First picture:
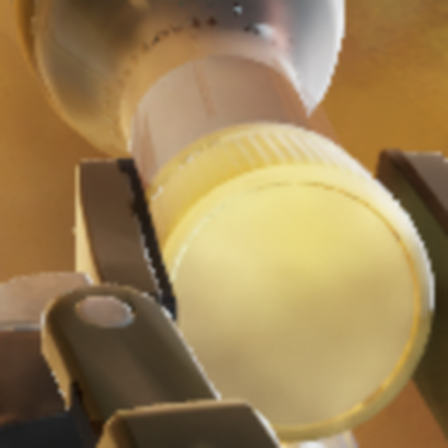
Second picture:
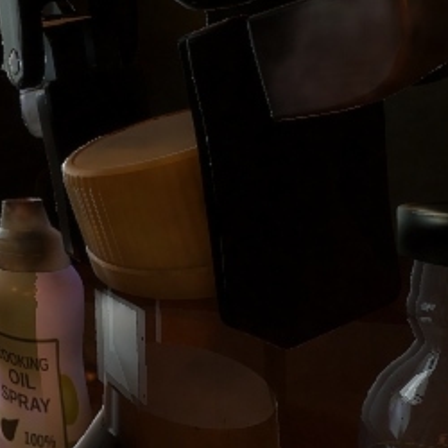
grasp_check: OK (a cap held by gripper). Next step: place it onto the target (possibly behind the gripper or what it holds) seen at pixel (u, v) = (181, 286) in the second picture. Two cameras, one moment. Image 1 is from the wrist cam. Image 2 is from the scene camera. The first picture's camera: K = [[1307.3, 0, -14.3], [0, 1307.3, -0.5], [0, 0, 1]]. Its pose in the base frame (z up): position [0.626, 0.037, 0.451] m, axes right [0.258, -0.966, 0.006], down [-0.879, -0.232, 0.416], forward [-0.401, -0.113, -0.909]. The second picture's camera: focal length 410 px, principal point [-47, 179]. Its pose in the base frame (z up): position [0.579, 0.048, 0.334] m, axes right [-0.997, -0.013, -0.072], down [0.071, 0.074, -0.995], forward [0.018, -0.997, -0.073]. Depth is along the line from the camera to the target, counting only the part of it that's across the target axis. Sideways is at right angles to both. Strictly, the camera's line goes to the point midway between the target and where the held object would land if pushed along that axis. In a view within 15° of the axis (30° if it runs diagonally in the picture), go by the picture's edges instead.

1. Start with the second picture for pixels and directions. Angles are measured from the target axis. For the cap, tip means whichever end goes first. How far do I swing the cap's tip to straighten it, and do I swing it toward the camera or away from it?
14°, toward the camera
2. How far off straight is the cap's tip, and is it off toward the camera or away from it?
14°, away from the camera
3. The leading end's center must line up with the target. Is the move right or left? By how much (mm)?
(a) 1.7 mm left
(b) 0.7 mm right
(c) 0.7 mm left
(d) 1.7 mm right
a
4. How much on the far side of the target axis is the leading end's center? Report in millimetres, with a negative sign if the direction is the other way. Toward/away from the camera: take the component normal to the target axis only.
2.4
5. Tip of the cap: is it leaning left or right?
Right.
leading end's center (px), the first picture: [258, 254]
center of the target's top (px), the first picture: [246, 203]
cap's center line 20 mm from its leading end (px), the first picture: [293, 309]
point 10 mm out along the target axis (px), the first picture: [261, 249]
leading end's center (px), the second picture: [191, 243]
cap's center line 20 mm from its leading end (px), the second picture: [158, 134]
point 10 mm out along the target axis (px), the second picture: [179, 228]
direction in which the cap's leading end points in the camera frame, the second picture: [0.37, 0.92, 0.17]
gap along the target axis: 7.0 mm
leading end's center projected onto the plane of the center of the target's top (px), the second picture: [192, 283]
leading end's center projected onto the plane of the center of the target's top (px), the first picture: [248, 222]
